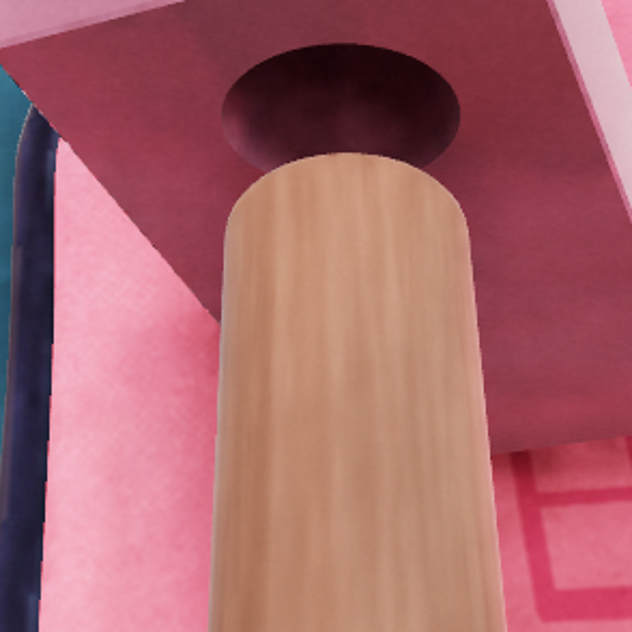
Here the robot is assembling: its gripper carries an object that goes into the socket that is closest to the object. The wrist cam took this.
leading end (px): (345, 219)
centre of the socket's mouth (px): (339, 120)
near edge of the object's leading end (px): (344, 143)
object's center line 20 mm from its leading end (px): (349, 386)
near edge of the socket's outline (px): (338, 43)
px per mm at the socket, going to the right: 9.2
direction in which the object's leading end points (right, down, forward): [0.04, -0.72, 0.69]
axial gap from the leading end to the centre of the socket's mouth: 12 mm
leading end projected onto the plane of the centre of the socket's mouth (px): (343, 123)
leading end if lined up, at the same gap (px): (341, 216)
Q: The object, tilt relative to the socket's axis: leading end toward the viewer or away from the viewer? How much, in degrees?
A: 5° away
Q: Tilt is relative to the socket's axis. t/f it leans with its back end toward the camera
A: true
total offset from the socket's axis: 1 mm
